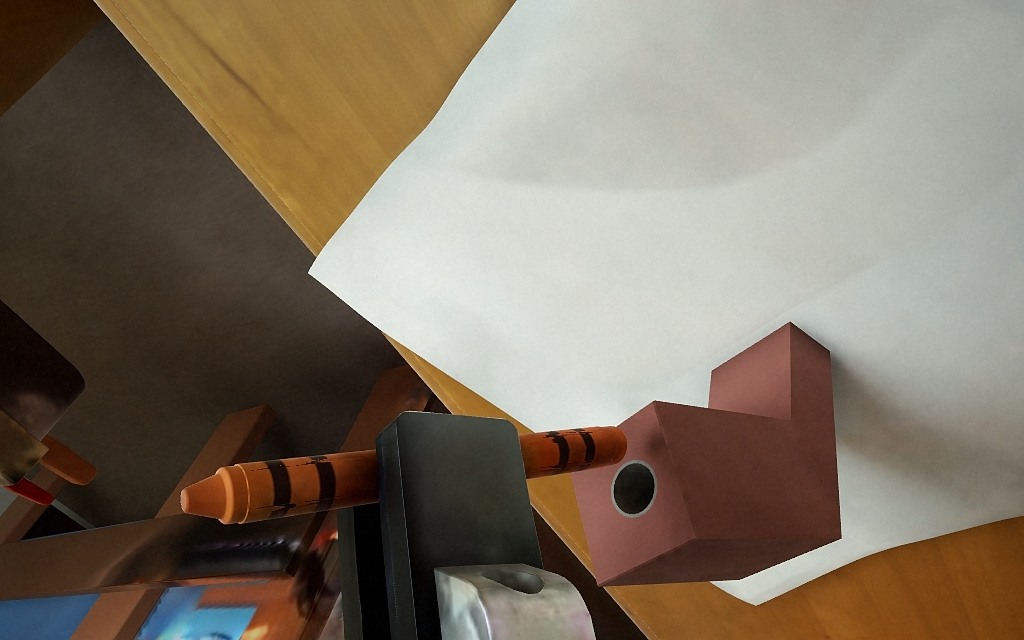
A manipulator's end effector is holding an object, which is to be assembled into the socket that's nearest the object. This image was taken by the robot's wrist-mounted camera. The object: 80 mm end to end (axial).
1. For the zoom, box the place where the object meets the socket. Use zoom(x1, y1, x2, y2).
zoom(450, 290, 740, 580)
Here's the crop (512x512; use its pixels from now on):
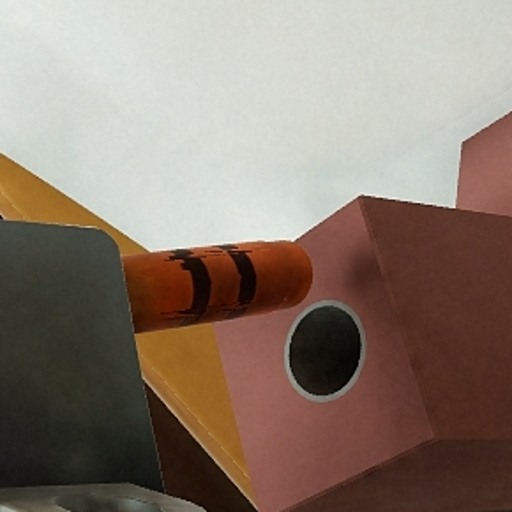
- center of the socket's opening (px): x=323, y=350
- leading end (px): x=287, y=274
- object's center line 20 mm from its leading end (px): x=151, y=292
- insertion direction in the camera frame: [0.82, 0.16, 0.55]
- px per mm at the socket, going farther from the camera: 5.9
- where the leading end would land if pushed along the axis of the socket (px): x=355, y=280

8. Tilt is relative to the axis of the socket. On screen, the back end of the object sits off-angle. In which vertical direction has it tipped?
Down

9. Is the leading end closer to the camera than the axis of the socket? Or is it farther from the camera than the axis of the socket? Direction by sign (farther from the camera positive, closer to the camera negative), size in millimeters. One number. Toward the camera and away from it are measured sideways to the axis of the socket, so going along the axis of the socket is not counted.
-4.8
